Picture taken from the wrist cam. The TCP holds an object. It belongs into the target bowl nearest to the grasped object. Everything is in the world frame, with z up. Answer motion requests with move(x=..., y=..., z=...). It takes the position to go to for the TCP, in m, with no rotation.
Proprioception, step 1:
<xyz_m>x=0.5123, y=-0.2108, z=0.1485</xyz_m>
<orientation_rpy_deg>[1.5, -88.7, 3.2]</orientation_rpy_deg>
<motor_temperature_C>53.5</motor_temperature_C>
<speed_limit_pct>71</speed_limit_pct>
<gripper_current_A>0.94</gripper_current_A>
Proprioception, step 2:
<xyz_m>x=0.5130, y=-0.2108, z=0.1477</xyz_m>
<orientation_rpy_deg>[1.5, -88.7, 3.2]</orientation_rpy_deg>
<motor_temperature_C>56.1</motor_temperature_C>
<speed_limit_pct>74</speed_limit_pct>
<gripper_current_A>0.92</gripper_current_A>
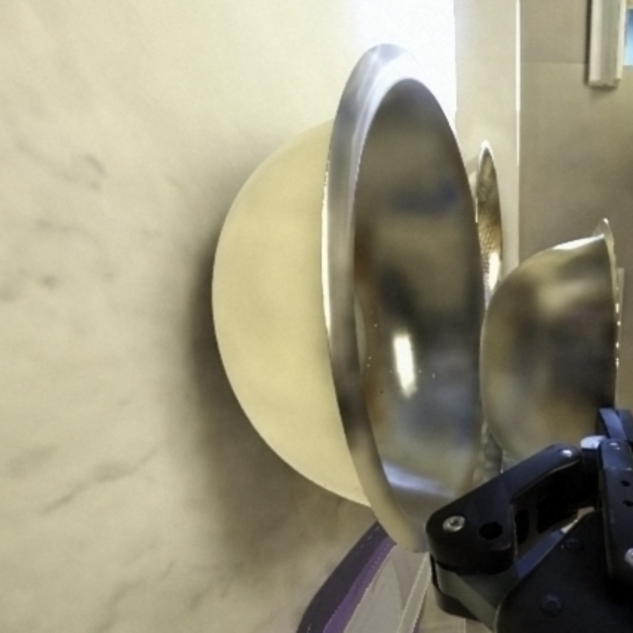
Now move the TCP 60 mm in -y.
move(x=0.5130, y=-0.2708, z=0.1477)
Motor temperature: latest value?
56.1 C
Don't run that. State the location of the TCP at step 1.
x=0.5123, y=-0.2108, z=0.1485
